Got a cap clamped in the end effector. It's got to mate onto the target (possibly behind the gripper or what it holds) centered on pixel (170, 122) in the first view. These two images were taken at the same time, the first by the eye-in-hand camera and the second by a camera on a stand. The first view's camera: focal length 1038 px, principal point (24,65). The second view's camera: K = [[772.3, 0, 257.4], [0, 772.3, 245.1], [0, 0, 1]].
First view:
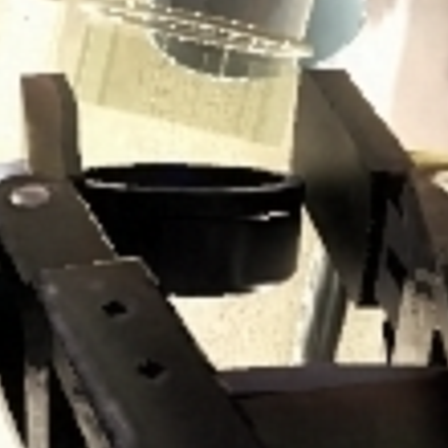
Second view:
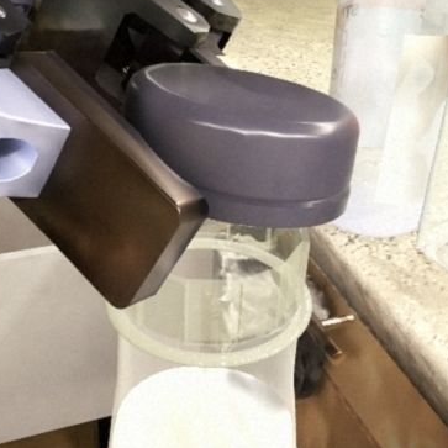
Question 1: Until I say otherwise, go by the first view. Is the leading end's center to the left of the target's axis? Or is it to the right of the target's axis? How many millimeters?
right, 3.4 mm
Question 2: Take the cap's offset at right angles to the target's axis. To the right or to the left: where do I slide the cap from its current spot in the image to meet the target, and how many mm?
To the left, 3.4 mm
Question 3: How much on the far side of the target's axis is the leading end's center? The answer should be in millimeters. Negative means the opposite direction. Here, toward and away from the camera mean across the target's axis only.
2.0
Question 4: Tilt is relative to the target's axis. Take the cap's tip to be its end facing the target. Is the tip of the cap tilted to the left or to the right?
The tip is tilted to the left.
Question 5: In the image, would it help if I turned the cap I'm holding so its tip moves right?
Yes
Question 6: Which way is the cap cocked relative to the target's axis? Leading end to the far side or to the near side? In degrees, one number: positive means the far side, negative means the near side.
-3
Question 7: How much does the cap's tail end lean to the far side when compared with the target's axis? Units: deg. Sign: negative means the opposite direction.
3
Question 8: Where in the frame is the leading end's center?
(180,175)
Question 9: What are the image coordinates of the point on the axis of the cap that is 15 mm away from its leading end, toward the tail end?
(179,267)
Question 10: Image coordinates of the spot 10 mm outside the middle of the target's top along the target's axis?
(156,182)
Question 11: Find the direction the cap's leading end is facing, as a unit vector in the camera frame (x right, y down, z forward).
[0.01, -1.00, -0.01]
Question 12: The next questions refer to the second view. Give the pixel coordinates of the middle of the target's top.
(210,226)
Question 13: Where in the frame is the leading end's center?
(230,180)
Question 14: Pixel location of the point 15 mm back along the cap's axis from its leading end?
(246,96)
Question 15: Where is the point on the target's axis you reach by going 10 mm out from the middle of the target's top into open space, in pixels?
(212,176)
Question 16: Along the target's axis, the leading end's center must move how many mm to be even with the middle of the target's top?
8.1 mm
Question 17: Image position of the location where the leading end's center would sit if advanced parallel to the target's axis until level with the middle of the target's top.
(228,220)
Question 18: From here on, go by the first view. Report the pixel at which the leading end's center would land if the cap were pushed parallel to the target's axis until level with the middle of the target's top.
(191,126)
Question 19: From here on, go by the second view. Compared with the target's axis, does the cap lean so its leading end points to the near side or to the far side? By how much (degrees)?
near side, 10 deg
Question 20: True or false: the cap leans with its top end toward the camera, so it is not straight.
False
